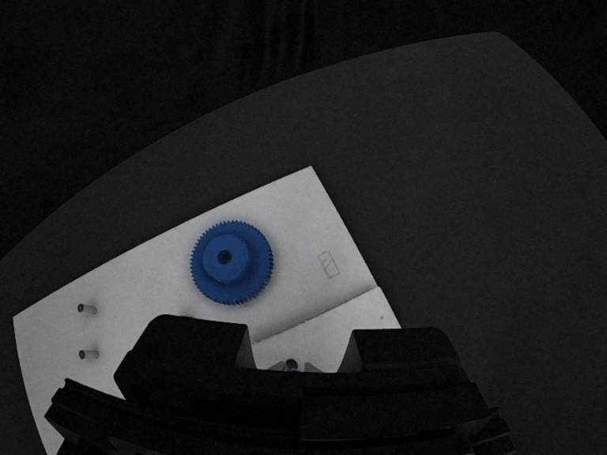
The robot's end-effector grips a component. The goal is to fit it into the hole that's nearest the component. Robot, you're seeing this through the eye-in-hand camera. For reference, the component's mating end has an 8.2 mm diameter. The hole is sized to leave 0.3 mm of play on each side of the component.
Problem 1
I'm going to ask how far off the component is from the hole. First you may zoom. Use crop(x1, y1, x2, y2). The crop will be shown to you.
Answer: crop(240, 320, 340, 420)
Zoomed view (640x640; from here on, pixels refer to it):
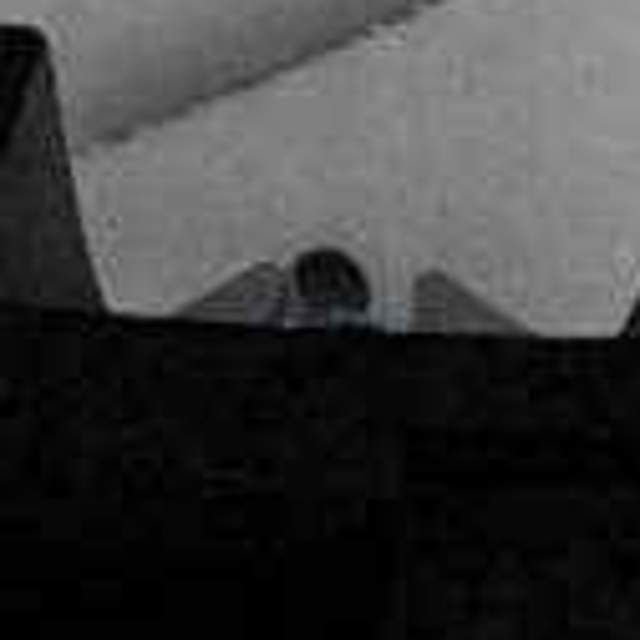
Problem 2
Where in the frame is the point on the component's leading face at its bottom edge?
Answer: (336, 380)
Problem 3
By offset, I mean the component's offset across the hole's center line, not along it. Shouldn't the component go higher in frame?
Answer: Yes
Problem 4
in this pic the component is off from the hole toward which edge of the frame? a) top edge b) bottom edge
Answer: b
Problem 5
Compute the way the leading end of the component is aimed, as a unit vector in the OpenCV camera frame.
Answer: [-0.06, 0.36, 0.93]
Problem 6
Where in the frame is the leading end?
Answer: (336, 341)
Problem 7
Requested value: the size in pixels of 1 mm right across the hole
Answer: 10.0
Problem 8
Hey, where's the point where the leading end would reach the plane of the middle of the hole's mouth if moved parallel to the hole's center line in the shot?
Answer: (336, 339)
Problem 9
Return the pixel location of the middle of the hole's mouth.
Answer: (323, 292)
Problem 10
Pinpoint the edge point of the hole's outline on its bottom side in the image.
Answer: (323, 335)
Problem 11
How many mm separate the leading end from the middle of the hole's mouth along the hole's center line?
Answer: Hard to tell when looking along the axis: probably 0 to 17 mm. A side view would settle it.
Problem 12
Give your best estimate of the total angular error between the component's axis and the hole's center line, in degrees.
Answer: 6.7
